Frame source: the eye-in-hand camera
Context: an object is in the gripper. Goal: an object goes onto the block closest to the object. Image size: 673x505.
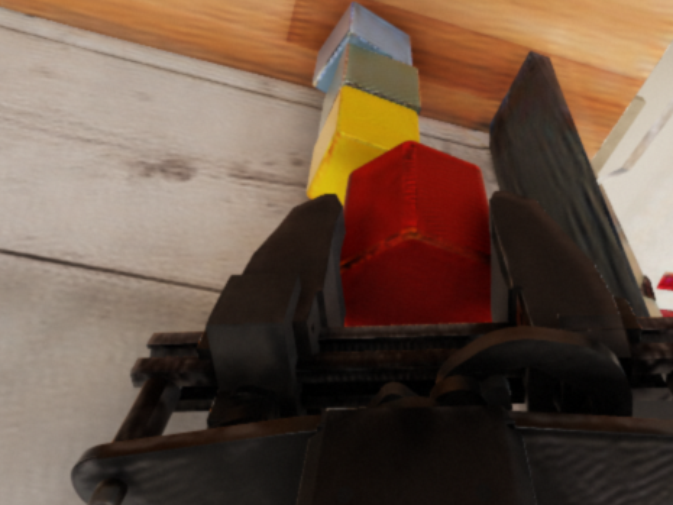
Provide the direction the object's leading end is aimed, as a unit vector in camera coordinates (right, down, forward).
[0.02, -0.51, 0.86]
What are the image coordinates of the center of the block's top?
(361, 180)
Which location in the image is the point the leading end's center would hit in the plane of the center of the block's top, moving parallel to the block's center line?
(414, 164)
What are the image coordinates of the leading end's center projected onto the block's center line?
(359, 218)
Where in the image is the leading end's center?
(416, 201)
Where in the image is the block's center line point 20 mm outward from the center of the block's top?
(359, 224)
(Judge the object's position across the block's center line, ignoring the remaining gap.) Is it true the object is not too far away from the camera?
Yes
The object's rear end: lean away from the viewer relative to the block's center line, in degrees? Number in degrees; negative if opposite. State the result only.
-6
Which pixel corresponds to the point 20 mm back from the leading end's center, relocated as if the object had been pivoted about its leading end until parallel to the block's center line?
(419, 252)
